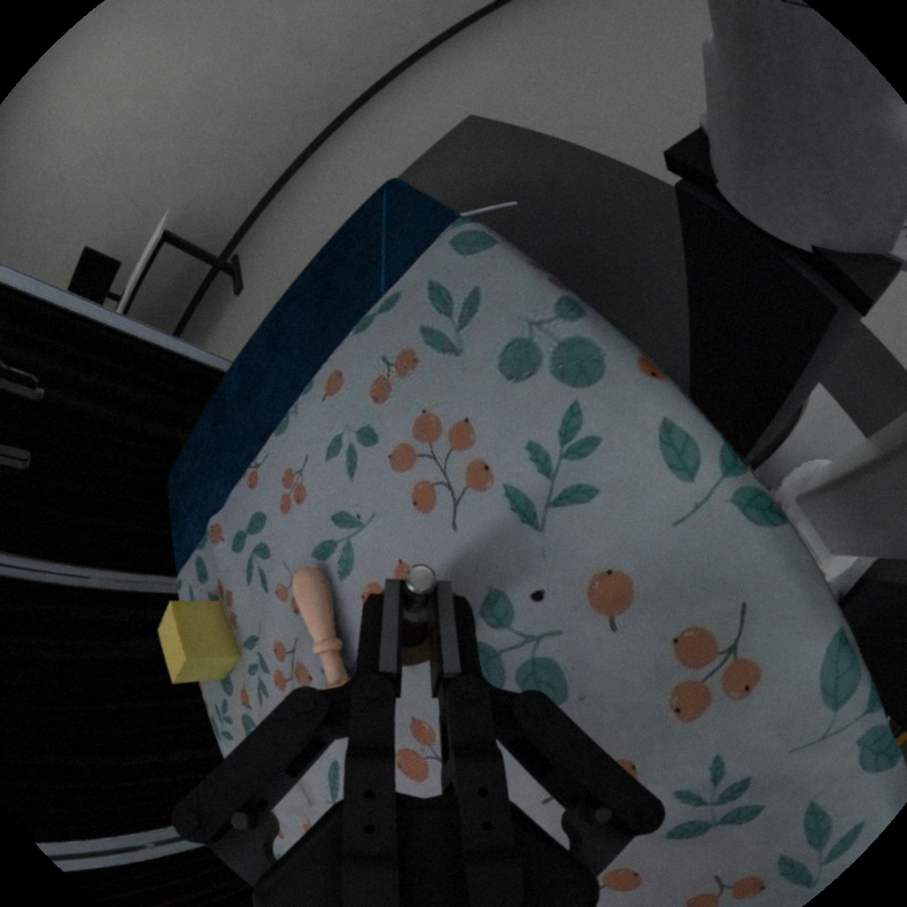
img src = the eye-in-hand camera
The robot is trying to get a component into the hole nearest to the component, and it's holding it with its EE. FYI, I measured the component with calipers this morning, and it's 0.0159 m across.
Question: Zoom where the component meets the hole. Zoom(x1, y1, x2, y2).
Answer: zoom(350, 540, 480, 670)
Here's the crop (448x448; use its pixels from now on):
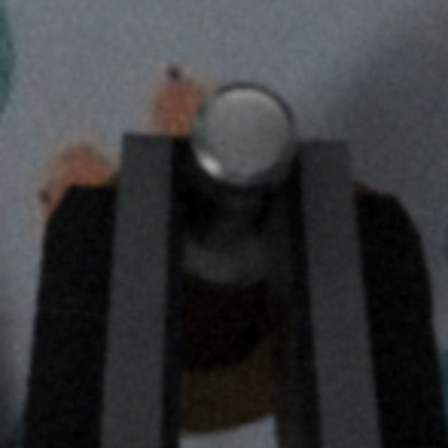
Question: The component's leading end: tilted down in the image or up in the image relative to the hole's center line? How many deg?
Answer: 0°
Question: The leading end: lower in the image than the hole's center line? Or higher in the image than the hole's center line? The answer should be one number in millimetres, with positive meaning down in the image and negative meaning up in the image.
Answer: -7
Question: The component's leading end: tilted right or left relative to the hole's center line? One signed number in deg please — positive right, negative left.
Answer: 1
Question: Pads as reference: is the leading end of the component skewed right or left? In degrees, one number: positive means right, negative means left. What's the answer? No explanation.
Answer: 0
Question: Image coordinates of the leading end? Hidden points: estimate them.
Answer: [218, 229]
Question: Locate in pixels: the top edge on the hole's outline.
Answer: [201, 206]
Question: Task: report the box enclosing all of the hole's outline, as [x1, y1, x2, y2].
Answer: [113, 206, 283, 371]
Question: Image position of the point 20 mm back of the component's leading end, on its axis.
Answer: [227, 197]
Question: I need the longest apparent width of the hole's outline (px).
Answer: 171 px
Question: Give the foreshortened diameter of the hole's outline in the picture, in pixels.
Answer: 163 px
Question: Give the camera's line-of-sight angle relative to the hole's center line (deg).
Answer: 8°
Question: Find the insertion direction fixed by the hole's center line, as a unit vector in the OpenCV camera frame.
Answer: [-0.16, 0.53, 0.83]
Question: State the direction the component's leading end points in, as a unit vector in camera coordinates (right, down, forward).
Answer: [-0.14, 0.53, 0.83]
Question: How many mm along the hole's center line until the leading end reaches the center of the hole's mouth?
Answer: Can't tell exactly when looking along the axis: probably 0 to 16 mm. A side view would settle it.
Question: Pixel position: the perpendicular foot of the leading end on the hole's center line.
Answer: [199, 286]
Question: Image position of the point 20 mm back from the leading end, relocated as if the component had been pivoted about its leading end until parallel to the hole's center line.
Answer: [230, 197]
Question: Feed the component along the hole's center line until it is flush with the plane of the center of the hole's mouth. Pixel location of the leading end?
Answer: [217, 231]
